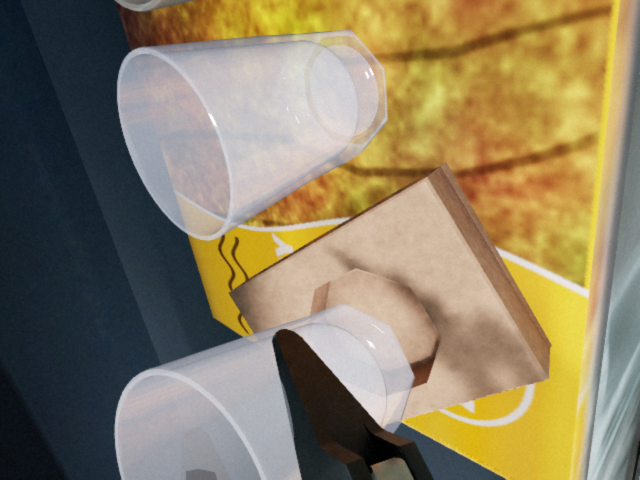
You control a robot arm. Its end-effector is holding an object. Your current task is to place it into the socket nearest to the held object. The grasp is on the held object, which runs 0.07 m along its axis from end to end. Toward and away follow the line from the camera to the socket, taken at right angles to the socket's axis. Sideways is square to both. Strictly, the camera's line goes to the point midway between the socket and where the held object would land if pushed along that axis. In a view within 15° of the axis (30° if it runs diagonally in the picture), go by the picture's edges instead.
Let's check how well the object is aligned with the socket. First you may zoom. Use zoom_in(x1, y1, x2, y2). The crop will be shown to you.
zoom_in(170, 120, 530, 480)
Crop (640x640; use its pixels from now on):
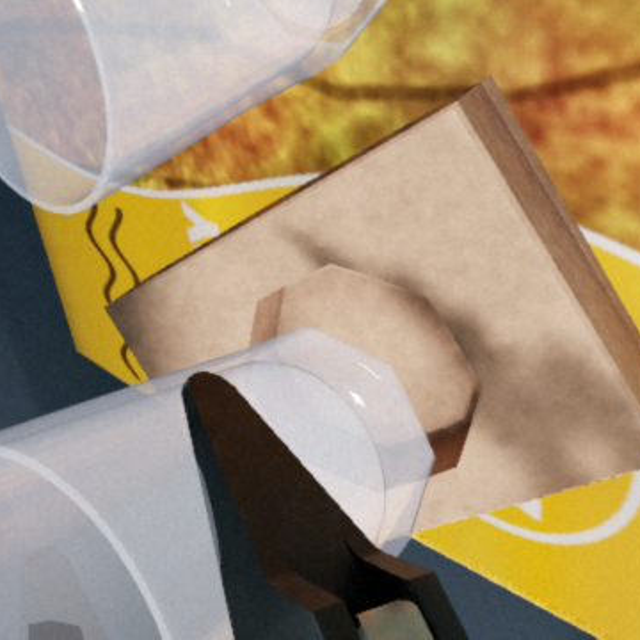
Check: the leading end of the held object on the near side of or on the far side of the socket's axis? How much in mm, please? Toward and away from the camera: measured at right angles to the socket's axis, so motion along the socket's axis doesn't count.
8.9 mm to the far side
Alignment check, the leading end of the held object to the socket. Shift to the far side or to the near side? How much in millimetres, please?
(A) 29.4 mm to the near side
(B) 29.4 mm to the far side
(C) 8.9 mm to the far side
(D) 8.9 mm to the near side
D
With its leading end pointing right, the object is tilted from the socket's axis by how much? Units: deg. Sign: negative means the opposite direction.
12
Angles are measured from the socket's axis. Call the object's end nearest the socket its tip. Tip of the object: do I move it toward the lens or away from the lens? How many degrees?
Toward the lens, 2°
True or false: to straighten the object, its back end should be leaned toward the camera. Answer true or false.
false
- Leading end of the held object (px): (331, 437)
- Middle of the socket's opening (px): (354, 382)
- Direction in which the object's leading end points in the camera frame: [0.57, -0.15, 0.80]
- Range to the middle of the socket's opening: 16.0 cm
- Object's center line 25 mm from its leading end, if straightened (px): (274, 521)
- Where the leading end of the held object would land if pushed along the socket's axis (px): (342, 421)
